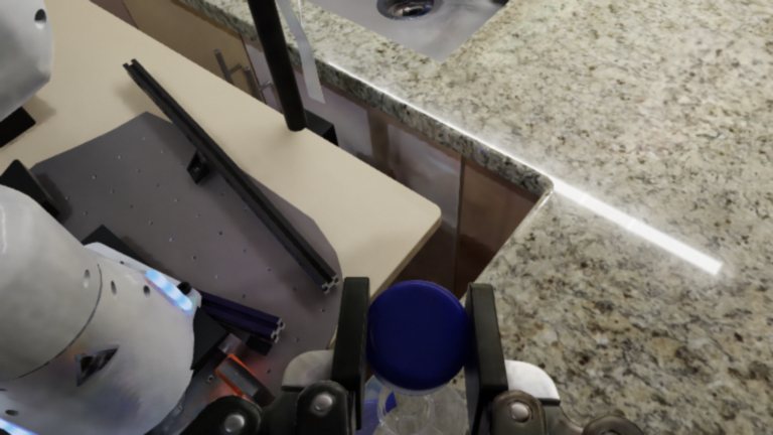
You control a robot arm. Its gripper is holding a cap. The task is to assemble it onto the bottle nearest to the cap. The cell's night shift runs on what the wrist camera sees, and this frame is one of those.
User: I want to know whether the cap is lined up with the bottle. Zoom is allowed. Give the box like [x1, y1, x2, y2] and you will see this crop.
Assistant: [330, 215, 550, 435]
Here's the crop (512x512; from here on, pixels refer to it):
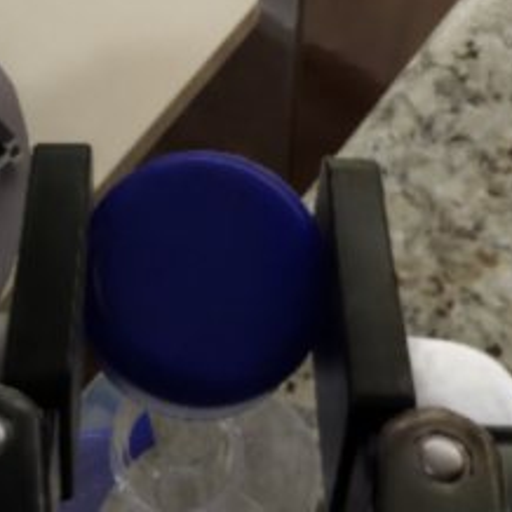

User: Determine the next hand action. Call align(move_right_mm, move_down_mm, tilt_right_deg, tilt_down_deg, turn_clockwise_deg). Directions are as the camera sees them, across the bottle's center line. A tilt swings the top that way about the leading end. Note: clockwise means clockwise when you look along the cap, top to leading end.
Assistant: align(-8.4, -11.2, -5, -9, 0)
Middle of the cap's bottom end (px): [194, 304]
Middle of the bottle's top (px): [172, 427]
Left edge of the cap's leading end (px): [82, 305]
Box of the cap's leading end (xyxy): [82, 194, 306, 423]
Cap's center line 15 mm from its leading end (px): [201, 280]
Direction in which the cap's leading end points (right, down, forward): [0.00, 0.42, 0.91]
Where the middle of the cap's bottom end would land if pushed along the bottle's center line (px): [214, 482]
